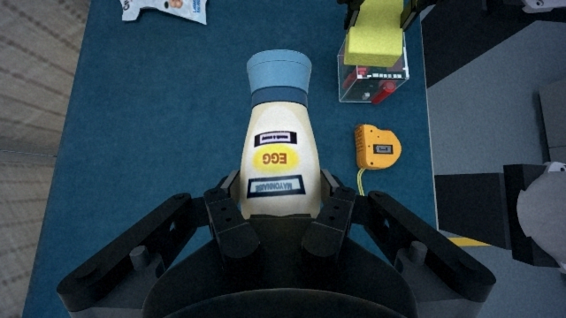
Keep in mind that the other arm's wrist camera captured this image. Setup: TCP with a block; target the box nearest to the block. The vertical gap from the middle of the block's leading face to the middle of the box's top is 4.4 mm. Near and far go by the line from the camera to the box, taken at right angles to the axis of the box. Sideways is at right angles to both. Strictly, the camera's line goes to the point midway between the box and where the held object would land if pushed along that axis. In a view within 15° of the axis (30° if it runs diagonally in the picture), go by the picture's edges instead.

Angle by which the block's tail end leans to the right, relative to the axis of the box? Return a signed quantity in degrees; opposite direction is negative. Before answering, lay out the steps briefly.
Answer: Lower end at (368, 38)
20 mm back along its center line: (374, 26)
If it were straight, that would be at (376, 26)
The difference has a component of 1.4 px to the left
At about 0.7 px/mm, that's 1.4 / 0.7 = 2.0 mm
Its tail end leans asin(2.0 / 20) = 6° that way, so its lower end points to the right
Final answer: -6
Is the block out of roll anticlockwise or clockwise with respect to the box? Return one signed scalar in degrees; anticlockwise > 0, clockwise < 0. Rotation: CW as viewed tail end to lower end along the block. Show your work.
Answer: Across its lower end, its midline runs from (345, 37) to (392, 39)
Matched to the box, that would run from (345, 39) to (392, 37)
So it's rolled about 7° clockwise
Final answer: -7
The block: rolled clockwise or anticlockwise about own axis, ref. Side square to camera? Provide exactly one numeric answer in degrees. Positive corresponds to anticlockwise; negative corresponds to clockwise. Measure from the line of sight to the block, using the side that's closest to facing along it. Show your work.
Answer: Across its lower end, its midline runs from (345, 37) to (392, 39)
Square to the camera, that would run from (347, 31) to (390, 46)
So it's rolled about 19° anticlockwise
Final answer: 19
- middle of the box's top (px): (381, 48)
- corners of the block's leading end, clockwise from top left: (348, 11), (393, 12), (391, 68), (343, 65)
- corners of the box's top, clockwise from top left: (353, 18), (403, 19), (409, 80), (357, 79)
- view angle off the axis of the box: 48 degrees
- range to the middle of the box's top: 34.9 cm
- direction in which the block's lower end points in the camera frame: [0.08, 0.16, 0.98]
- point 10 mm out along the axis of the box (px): (385, 43)
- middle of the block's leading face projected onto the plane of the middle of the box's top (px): (367, 40)
